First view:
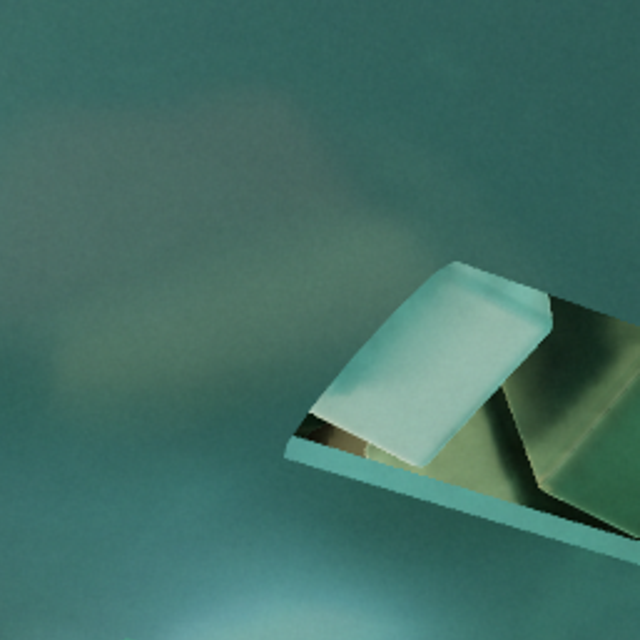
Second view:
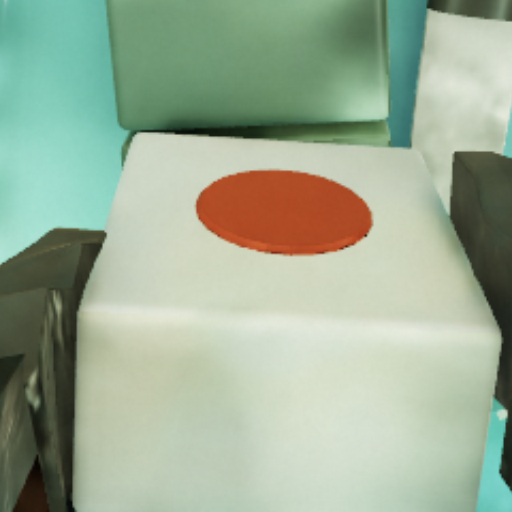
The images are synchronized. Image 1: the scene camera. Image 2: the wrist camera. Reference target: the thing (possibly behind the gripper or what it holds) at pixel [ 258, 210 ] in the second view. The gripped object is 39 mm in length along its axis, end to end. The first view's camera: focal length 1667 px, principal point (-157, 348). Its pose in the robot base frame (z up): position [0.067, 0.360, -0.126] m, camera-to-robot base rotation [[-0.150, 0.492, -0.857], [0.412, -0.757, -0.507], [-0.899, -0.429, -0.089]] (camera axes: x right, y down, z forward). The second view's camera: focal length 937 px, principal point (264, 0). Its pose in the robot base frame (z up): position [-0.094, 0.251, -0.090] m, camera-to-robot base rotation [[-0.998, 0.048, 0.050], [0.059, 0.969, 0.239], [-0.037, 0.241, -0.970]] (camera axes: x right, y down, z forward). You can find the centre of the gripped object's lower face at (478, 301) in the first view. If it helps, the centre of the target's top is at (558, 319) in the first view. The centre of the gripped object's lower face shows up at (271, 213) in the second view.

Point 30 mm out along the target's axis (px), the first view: (293, 186)
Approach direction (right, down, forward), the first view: [0.90, 0.43, 0.09]
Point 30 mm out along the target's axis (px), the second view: (245, 347)
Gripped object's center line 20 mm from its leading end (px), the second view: (276, 302)
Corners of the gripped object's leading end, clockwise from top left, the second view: (133, 128), (421, 146), (403, 294), (127, 279)
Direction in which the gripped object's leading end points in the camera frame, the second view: [-0.02, -0.24, 0.97]
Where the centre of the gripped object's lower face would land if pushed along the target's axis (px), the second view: (273, 190)
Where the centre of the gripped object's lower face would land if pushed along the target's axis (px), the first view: (536, 330)
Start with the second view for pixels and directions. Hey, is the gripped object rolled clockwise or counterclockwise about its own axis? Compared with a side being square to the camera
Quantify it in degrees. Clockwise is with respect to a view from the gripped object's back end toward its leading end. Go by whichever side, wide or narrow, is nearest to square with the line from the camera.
7° clockwise
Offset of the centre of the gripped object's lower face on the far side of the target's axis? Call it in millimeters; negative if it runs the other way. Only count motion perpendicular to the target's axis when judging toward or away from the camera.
-3.1
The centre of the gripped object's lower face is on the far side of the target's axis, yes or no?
No
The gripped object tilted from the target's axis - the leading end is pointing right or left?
Left
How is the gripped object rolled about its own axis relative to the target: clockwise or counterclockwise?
Clockwise
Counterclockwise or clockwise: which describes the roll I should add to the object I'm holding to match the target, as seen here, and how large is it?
Counterclockwise, 7°.
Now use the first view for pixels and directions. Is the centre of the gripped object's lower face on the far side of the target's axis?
Yes
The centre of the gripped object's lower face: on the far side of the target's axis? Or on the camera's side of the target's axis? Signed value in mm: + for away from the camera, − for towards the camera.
3.0
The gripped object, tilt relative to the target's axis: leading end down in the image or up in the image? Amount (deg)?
1° down
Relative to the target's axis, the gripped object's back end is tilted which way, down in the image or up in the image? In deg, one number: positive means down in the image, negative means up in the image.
-1
